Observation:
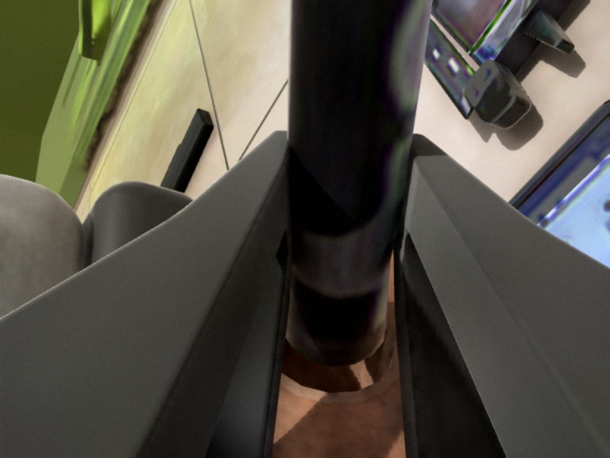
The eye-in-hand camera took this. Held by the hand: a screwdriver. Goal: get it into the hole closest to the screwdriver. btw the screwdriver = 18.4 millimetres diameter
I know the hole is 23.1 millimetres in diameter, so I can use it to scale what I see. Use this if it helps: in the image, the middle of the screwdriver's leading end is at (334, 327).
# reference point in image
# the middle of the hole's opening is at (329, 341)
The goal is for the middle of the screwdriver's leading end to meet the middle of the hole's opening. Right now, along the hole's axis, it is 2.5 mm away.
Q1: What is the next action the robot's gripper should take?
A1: Swing the screwdriver's back end 3 degrees right and 10 degrees farther from the camera, pivoting on its leading end. Then guide it straight in.
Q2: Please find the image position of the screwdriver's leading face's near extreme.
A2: (327, 370)
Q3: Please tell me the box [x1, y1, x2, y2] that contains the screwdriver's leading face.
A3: [284, 289, 384, 370]
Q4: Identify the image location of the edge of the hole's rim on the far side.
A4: (336, 300)
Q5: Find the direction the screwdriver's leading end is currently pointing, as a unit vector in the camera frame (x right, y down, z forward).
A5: [-0.01, 0.74, 0.67]
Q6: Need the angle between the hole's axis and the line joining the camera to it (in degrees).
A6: 46
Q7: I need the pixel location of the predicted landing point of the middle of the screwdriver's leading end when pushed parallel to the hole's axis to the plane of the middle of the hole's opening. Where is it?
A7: (332, 337)
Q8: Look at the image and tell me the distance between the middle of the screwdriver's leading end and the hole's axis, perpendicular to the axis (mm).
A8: 1
